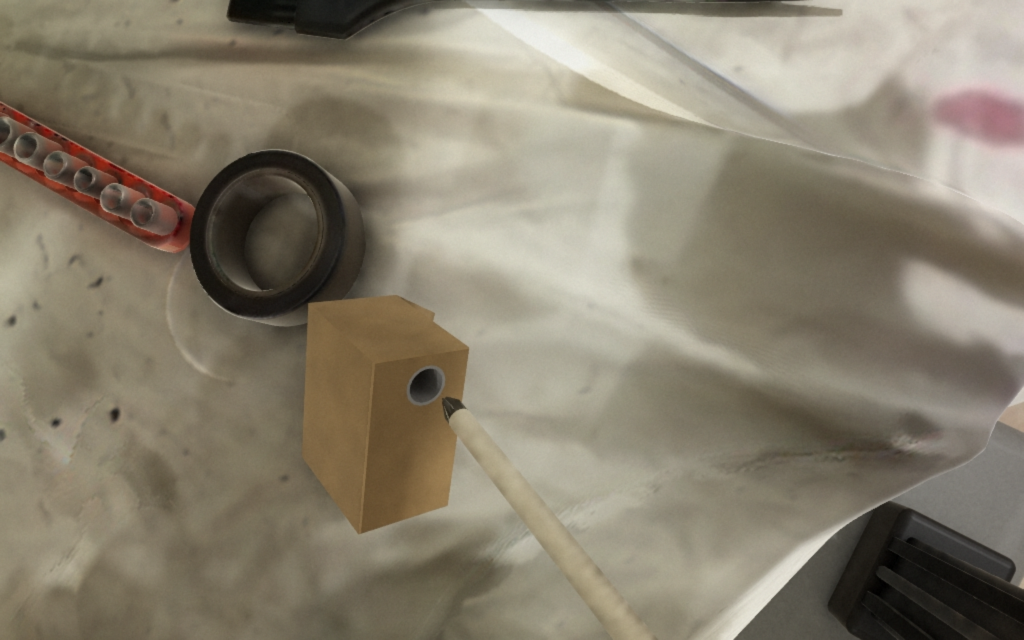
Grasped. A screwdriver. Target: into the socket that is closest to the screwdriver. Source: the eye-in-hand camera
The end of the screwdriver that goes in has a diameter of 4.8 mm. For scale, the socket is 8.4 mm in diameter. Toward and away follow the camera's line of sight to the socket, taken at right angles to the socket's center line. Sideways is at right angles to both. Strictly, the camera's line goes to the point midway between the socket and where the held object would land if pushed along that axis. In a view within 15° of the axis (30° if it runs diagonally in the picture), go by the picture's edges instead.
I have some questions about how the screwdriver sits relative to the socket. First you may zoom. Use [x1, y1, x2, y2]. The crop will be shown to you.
[340, 320, 570, 550]
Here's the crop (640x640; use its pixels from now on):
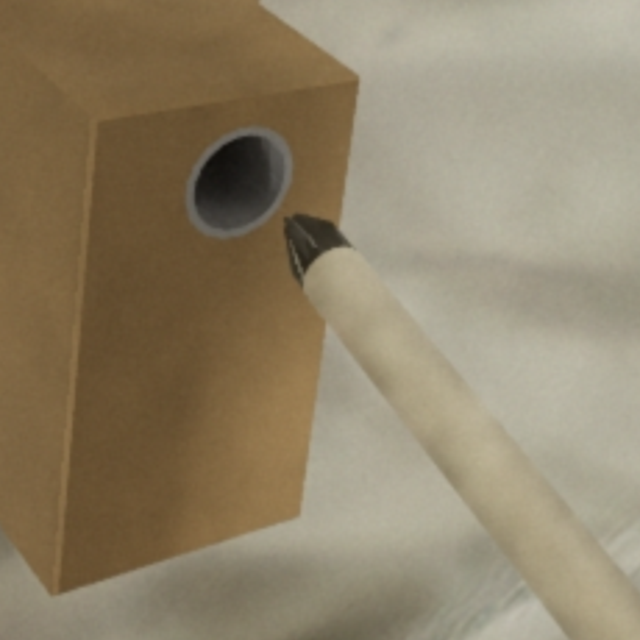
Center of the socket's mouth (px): (240, 182)
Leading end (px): (290, 221)
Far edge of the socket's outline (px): (269, 208)
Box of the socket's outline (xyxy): [193, 135, 285, 229]
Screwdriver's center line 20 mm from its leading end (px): (423, 388)
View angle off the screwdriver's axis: 44 degrees
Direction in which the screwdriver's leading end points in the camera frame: [-0.51, -0.46, 0.73]
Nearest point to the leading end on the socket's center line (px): (329, 259)
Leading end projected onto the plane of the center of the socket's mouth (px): (202, 145)

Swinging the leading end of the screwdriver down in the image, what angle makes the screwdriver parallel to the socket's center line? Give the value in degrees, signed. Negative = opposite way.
+7

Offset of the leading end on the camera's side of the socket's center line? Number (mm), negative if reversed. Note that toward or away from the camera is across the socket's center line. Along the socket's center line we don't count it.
+5.6

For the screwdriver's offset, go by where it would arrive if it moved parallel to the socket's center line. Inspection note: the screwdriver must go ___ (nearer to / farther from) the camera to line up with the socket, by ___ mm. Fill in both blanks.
Farther from, 5.6 mm
